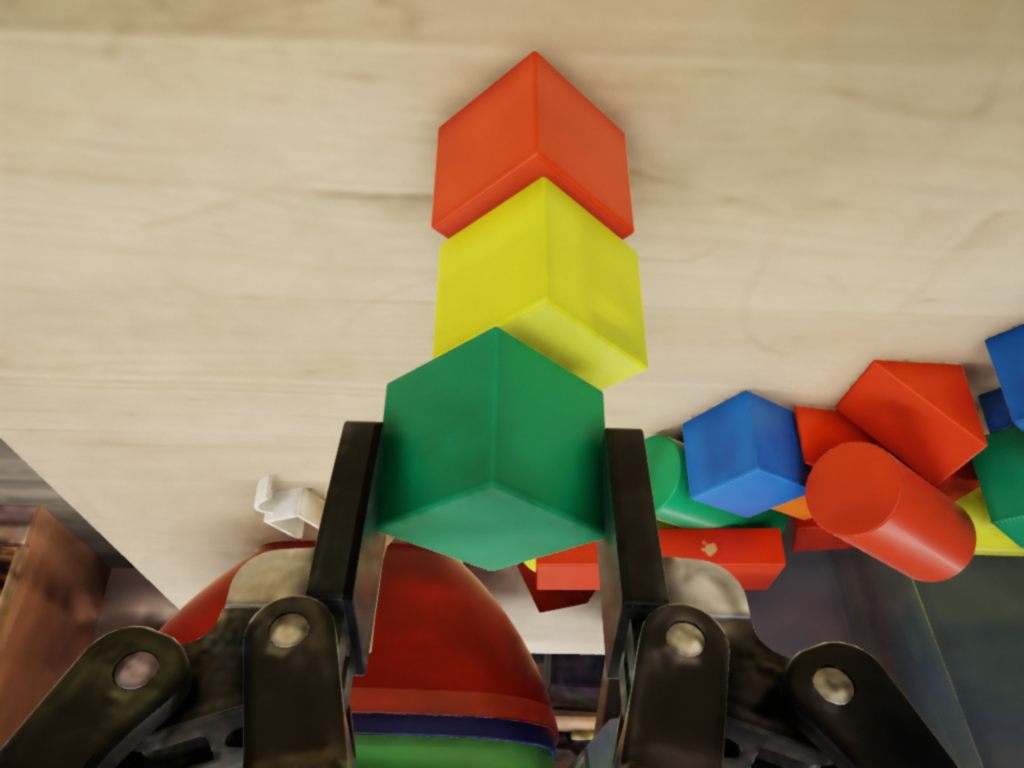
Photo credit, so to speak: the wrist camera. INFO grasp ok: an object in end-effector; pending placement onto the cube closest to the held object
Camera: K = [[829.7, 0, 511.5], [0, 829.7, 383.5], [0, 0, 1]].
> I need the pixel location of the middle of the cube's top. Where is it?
[540, 366]

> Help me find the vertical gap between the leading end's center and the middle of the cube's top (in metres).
0.003 m

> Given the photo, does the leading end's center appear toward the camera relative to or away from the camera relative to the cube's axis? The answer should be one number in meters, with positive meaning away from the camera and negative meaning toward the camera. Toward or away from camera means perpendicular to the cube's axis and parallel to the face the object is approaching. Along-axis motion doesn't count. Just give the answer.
0.002

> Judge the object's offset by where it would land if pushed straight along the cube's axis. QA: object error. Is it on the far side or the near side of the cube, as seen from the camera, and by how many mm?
Far side, 2 mm

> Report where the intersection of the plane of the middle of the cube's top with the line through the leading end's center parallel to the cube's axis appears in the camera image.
[495, 372]

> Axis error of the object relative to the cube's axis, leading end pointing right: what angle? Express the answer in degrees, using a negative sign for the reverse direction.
0

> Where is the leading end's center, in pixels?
[495, 386]

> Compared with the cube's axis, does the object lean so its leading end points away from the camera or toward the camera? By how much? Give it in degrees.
0 degrees

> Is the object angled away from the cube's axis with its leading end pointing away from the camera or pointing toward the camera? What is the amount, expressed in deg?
0 degrees
